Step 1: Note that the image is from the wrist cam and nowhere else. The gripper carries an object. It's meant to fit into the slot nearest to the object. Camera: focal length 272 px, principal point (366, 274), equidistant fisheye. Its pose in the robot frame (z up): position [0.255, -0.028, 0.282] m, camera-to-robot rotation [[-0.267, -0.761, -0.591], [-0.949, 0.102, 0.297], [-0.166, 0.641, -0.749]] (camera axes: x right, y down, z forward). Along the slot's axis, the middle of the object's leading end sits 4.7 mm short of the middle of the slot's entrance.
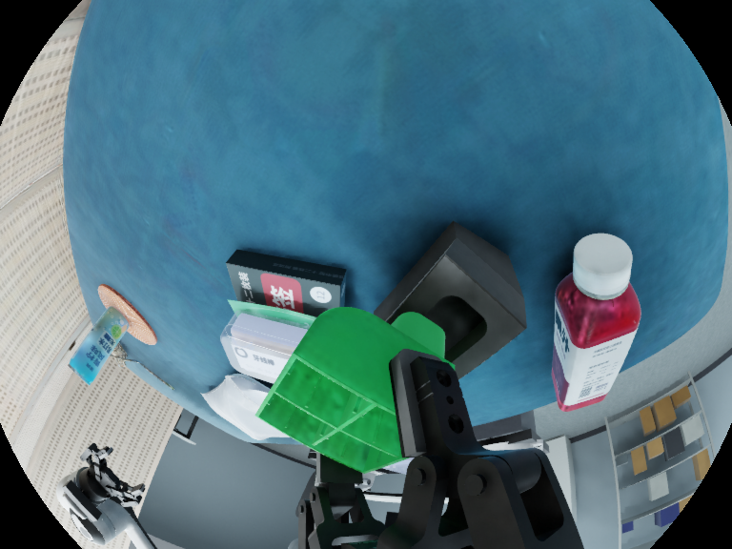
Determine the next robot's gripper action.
Tilt the object's back end 14 deg left, pivoting on its leading end. Shift the object 15.2 mm right and 14.4 mm toward the camera. Then push it straight in.
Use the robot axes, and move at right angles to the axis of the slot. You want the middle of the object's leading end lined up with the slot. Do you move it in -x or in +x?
+x
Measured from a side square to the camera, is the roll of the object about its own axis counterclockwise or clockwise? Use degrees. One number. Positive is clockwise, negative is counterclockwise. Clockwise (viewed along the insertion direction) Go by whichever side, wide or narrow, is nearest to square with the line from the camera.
25
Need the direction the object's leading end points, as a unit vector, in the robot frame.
[-0.22, -0.03, -0.97]
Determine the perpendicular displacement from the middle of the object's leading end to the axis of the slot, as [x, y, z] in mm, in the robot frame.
[6.2, -19.8, 2.7]
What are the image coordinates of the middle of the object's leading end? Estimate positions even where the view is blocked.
(397, 352)
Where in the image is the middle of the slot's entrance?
(434, 343)
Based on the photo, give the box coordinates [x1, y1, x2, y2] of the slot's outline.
[389, 295, 486, 380]
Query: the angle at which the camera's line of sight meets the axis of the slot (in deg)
38
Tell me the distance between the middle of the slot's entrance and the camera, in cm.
14.7 cm
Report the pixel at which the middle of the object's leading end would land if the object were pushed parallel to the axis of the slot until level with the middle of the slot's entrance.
(400, 347)
